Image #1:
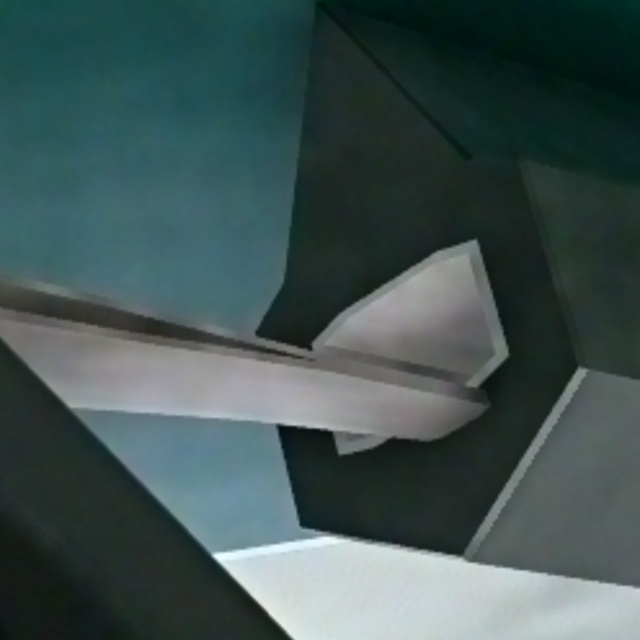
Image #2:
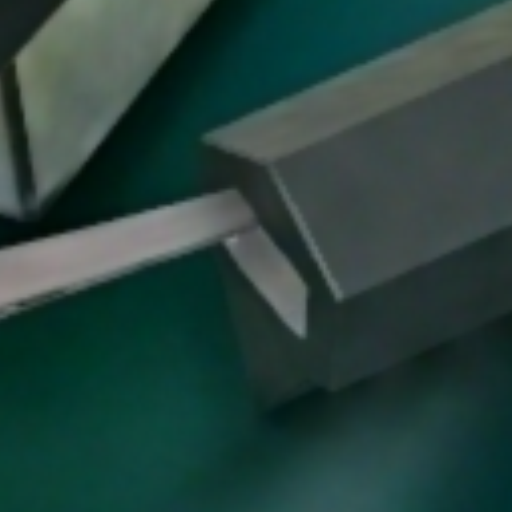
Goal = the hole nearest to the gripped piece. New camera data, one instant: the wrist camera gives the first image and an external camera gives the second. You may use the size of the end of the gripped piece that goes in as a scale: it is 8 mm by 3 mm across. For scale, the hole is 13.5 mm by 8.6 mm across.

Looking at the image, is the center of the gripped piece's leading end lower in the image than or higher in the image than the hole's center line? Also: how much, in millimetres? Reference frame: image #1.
4 mm lower
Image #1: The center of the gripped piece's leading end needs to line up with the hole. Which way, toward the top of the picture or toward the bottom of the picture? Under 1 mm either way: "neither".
Up
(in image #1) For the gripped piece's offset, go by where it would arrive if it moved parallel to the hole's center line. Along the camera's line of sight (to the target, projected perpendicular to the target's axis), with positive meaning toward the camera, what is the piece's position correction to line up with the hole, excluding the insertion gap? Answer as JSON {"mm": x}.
{"mm": -6}
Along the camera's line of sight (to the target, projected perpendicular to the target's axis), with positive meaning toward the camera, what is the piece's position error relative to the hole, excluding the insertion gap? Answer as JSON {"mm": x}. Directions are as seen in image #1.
{"mm": 6}
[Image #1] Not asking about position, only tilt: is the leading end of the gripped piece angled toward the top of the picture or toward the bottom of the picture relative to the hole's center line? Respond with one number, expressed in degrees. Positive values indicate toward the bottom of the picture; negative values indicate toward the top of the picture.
-1
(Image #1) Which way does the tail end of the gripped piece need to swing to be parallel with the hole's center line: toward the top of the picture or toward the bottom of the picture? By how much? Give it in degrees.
1° up
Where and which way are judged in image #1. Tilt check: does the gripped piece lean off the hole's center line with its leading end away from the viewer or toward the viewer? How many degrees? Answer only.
7° away
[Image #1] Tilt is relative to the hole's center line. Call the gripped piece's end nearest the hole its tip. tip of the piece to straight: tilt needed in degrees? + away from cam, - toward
-7°
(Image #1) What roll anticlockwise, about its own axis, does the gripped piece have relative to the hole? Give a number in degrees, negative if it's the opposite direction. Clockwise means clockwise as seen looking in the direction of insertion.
2
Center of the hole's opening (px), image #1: [406, 348]
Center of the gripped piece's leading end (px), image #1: [456, 415]
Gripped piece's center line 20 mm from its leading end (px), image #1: [254, 382]
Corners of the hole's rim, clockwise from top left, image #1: [321, 335], [465, 243], [498, 363], [349, 451]
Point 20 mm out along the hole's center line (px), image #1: [180, 300]
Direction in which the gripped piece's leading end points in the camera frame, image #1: [0.69, 0.18, 0.70]
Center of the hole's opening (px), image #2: [262, 263]
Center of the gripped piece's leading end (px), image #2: [246, 208]
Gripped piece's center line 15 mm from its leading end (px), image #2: [105, 250]
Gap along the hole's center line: 0 mm
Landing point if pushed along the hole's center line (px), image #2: [249, 207]
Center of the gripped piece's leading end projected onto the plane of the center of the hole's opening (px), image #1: [459, 416]
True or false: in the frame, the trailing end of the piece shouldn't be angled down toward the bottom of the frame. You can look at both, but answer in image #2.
False
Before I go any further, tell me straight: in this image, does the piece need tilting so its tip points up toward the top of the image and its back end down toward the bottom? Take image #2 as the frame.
Yes
